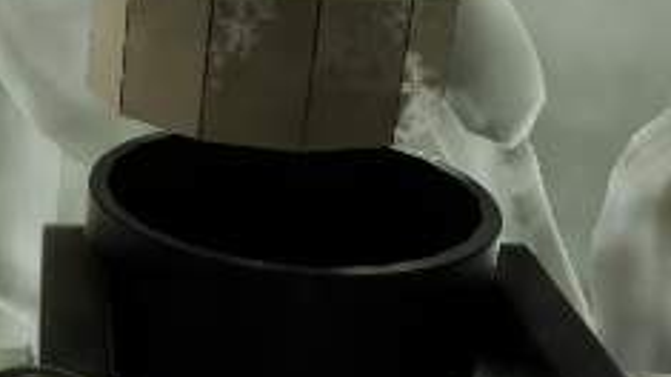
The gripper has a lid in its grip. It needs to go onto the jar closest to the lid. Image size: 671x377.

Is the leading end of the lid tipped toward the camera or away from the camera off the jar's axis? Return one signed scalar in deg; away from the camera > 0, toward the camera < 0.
-1
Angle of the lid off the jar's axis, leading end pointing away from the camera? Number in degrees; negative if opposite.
-1
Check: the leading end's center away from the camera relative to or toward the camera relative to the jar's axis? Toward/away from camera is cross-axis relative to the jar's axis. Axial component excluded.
toward
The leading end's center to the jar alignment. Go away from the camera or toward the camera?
away
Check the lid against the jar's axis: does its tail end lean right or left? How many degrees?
right, 1 degree
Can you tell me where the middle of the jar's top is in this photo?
(262, 93)
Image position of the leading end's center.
(291, 188)
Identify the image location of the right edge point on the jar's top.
(442, 114)
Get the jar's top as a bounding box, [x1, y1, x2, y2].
[89, 45, 438, 153]
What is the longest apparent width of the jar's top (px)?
350 px
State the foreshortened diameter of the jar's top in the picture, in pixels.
102 px
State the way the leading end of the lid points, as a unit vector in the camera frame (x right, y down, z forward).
[0.03, -0.93, -0.36]
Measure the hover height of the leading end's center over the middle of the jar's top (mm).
8.8 mm
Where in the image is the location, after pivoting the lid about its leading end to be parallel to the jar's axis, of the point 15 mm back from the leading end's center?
(275, 311)
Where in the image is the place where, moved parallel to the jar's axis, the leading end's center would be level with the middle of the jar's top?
(301, 112)
